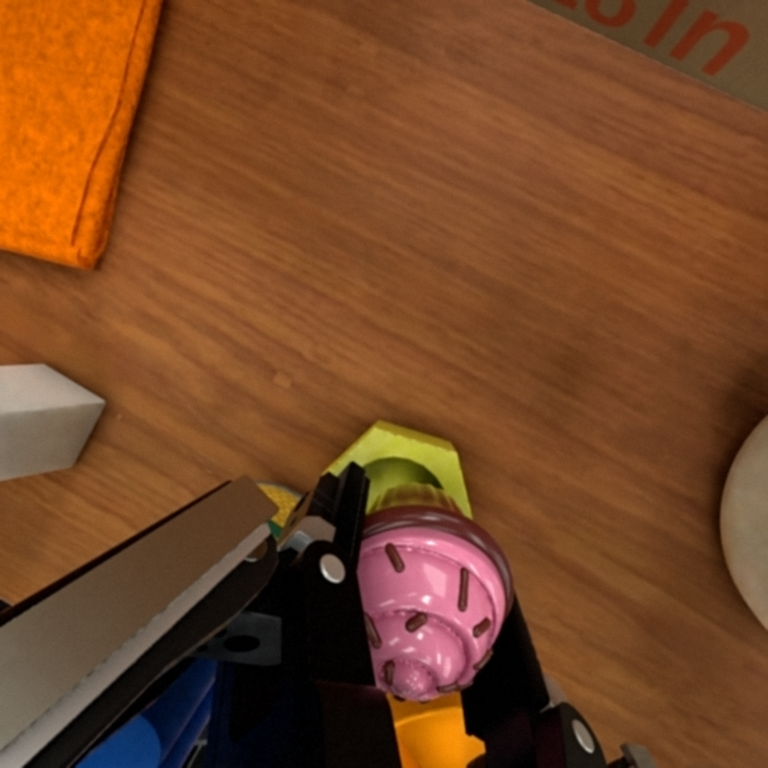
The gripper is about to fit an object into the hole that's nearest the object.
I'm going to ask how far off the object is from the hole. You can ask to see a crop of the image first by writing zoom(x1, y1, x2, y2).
zoom(200, 358, 610, 768)
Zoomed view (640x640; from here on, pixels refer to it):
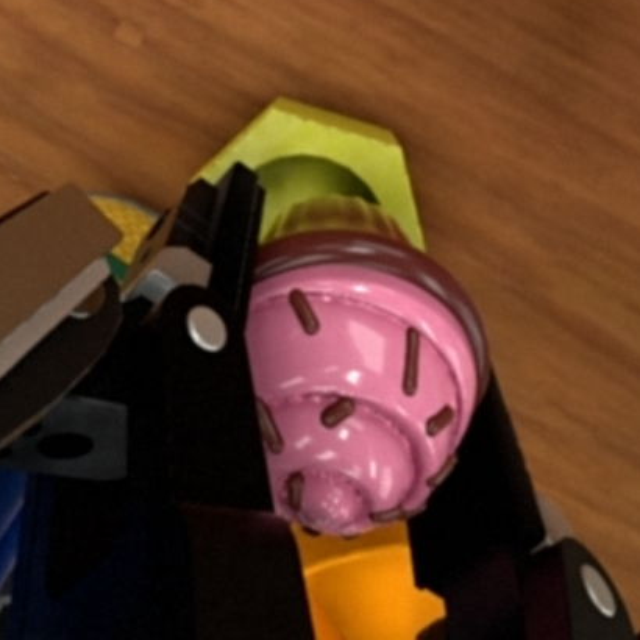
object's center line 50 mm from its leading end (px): (339, 505)
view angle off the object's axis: 39°
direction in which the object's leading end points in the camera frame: [0.06, -0.33, 0.94]
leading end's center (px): (334, 257)
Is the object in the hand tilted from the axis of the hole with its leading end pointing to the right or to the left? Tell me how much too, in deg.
left, 1°
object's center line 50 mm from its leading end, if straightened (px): (339, 405)
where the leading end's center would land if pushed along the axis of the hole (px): (333, 237)
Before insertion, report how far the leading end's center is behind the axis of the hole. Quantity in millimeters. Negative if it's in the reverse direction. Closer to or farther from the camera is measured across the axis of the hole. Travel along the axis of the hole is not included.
-0.7
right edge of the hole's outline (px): (388, 243)
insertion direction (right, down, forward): [0.06, -0.02, 1.00]
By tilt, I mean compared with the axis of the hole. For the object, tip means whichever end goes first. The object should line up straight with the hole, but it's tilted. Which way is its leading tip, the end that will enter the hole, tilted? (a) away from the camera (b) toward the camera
b
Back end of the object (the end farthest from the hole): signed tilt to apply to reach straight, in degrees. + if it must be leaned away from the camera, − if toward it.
-18°
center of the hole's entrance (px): (302, 238)
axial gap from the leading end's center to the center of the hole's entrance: 12.6 mm
